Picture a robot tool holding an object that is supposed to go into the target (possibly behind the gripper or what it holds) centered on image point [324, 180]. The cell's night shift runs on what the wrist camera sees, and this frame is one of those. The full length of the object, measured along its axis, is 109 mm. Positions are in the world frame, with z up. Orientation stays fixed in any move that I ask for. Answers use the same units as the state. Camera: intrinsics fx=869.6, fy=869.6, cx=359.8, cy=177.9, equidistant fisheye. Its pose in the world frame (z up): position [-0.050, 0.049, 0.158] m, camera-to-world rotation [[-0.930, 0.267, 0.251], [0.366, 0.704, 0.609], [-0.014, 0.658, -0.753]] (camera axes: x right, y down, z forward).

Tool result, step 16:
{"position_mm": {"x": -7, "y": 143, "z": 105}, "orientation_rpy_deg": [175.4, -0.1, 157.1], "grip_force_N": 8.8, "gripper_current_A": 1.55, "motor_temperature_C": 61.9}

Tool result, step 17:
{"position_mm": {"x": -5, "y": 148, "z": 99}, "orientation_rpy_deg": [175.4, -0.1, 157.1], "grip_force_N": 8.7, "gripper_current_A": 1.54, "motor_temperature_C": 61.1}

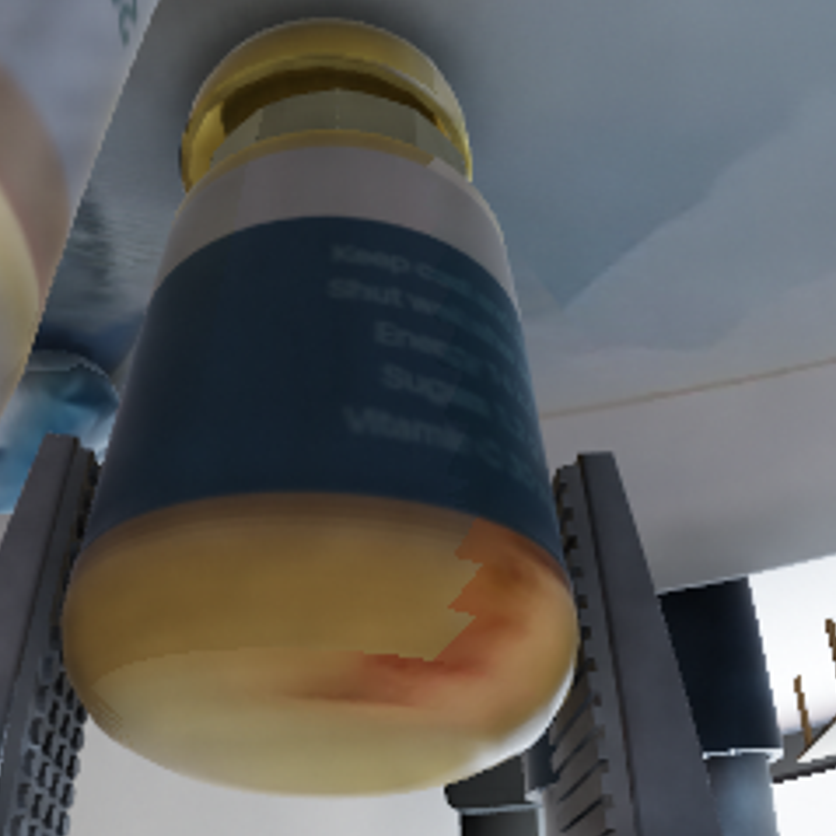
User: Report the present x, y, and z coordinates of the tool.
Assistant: {"x": -5, "y": 148, "z": 99}
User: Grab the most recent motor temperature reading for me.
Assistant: 61.1 C
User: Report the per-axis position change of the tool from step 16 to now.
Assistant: {"x": 2, "y": 5, "z": -6}
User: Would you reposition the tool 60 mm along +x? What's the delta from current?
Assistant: {"x": 60, "y": 0, "z": 0}
